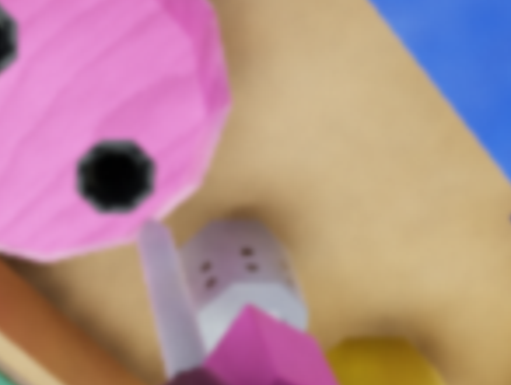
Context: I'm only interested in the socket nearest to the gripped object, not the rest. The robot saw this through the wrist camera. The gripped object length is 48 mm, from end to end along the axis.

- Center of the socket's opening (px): (116, 177)
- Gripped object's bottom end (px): (150, 223)
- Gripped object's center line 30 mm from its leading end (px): (188, 367)
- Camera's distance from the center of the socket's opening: 11.6 cm
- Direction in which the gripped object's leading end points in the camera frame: [-0.19, -0.35, 0.92]
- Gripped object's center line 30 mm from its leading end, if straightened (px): (178, 375)
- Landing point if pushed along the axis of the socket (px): (144, 194)
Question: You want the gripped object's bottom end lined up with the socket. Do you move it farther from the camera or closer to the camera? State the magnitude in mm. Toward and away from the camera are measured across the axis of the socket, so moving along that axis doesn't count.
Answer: Closer, 3.0 mm
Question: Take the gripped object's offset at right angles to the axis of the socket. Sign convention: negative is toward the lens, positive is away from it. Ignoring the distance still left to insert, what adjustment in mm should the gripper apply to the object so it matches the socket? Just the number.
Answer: -3.0
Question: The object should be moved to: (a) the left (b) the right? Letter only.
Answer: a
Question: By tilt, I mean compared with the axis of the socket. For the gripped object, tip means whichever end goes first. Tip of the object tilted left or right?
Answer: Left
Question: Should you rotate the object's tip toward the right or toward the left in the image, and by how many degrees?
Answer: Toward the right, 2°
